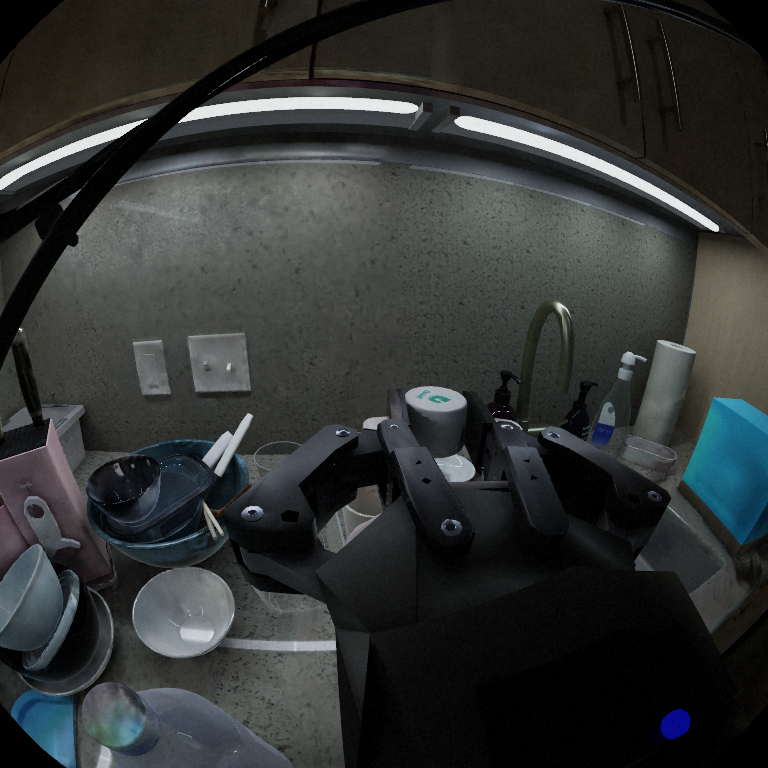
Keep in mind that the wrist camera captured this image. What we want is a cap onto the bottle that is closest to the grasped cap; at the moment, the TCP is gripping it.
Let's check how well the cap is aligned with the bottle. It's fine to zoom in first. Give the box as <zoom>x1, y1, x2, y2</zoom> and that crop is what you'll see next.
<zoom>360, 380, 500, 520</zoom>
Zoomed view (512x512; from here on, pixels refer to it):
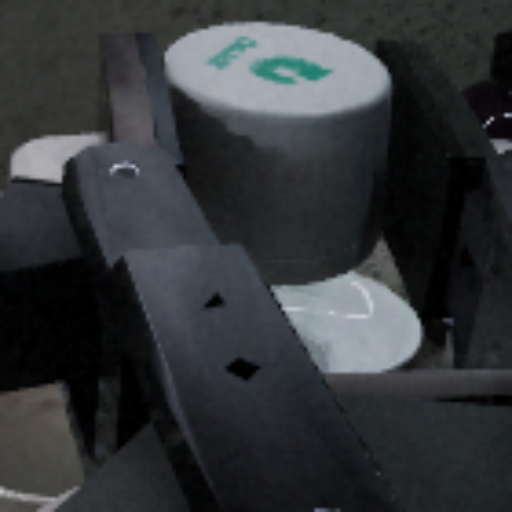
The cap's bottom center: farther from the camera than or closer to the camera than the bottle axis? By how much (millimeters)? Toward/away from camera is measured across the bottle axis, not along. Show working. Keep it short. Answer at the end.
Bottom at (259, 220), bottle at (245, 366)
Gap along the axis ≈ 15.6 mm
Pushed straight on, it lands at (248, 315)
Its miss has a component of 50.7 px farther from the camera
Scale that way ≈ 4.19 px/mm
Offset = 50.7 / 4.19 = 12.1 mm
Final answer: 12.1 mm farther
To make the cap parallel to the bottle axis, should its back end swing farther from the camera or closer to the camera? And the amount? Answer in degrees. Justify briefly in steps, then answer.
If it were straight, the cap would be seen about 60° from end-on
It's seen about 59° from end-on
Its back end leans 60 - 59 = 1° closer to the camera, so its bottom points farther from the camera
Final answer: 1° farther
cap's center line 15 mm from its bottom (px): (271, 122)
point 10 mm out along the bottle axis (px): (253, 304)
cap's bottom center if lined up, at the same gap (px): (258, 268)
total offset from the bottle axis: 12.1 mm
